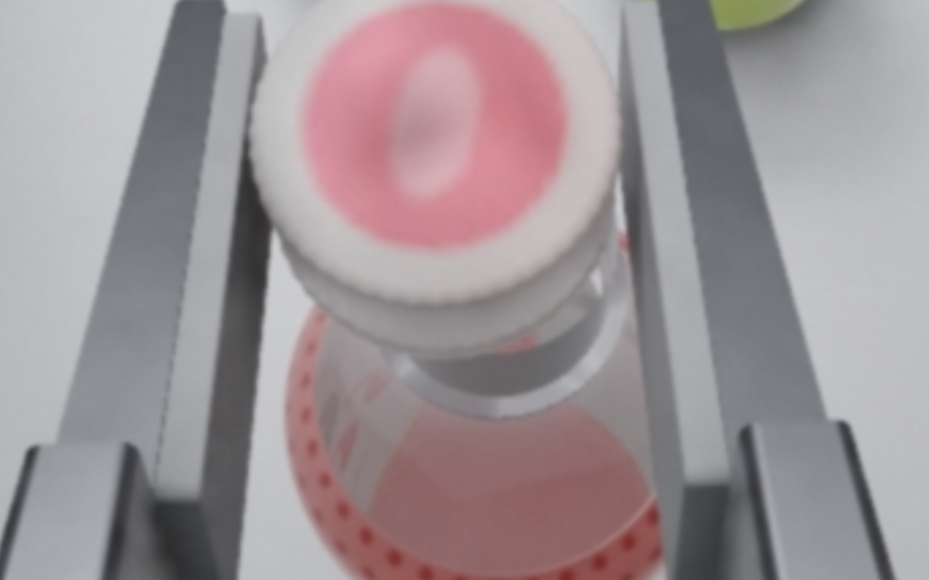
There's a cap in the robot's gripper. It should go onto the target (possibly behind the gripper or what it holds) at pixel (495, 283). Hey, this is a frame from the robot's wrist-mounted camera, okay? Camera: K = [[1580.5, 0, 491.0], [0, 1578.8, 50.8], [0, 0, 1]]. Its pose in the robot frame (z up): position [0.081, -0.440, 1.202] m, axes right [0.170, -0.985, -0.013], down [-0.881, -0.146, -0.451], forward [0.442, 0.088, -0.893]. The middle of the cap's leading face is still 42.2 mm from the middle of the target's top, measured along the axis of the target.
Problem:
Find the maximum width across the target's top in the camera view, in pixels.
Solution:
267

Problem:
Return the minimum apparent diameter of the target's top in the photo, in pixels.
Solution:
254

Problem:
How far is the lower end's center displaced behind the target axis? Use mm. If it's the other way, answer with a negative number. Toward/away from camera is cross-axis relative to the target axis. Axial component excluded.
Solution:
-5.1

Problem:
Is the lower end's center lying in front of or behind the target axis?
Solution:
in front

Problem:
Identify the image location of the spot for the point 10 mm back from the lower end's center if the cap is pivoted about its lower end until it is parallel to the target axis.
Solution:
[439, 147]

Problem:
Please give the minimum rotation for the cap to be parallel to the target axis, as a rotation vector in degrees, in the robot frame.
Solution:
[-1, 4, 0]

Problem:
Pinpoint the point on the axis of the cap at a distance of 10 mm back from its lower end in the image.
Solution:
[439, 154]

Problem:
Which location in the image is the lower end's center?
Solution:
[444, 191]

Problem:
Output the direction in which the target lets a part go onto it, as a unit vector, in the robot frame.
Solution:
[0.00, 0.00, -1.00]

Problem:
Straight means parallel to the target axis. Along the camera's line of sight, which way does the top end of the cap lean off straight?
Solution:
Toward the camera

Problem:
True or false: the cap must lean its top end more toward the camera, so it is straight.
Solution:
False

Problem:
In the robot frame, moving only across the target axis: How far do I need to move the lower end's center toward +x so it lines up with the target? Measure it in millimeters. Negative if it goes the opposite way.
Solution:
6.1

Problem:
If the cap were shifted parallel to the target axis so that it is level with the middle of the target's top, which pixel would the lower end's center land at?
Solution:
[459, 330]

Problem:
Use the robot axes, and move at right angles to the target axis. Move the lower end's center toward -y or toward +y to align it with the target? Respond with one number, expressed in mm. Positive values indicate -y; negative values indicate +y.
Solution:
3.2

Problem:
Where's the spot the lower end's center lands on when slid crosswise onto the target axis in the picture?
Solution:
[490, 135]
